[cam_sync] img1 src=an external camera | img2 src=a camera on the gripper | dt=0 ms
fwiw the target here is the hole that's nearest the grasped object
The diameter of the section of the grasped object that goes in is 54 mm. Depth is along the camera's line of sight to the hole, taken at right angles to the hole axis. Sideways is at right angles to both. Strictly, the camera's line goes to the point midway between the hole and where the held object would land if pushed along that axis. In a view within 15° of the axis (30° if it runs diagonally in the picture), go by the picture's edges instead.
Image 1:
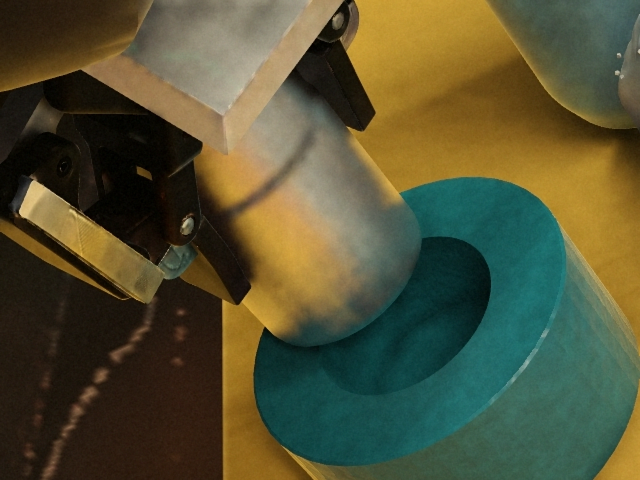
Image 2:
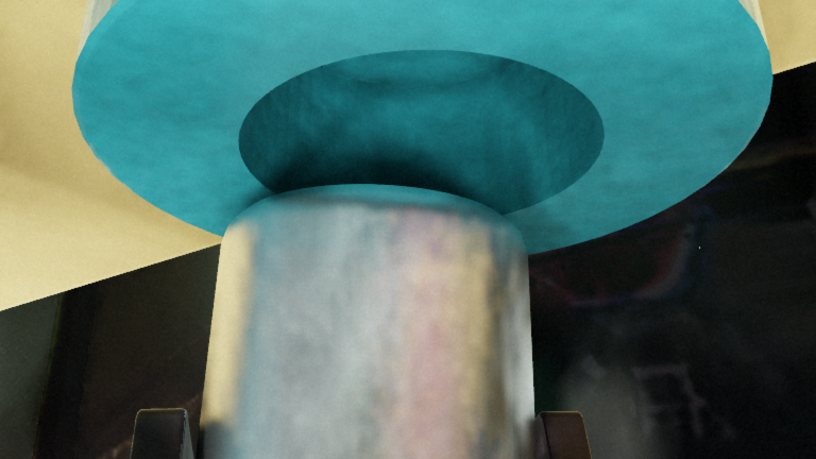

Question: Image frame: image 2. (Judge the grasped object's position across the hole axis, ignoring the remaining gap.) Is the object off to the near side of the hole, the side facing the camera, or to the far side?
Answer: far
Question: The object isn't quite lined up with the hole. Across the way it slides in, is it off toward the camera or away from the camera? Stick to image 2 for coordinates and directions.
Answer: away
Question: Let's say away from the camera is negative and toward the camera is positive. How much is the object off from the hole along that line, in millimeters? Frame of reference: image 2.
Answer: -22.9 mm
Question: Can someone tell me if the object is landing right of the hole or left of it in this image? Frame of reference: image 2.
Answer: It's landing left of it.
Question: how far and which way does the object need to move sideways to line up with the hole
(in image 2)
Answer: 7.4 mm right
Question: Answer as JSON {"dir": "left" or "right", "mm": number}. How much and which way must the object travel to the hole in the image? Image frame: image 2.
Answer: {"dir": "right", "mm": 7.4}
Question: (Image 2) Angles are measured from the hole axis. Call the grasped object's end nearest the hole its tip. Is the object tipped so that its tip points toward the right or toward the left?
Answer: Its tip points toward the right.
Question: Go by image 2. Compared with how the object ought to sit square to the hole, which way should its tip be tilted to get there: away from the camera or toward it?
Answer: Away from the camera
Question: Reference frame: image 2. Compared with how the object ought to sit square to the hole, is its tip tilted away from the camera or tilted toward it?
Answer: Toward it
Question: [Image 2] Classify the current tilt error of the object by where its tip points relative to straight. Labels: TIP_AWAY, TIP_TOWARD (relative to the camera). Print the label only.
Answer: TIP_TOWARD
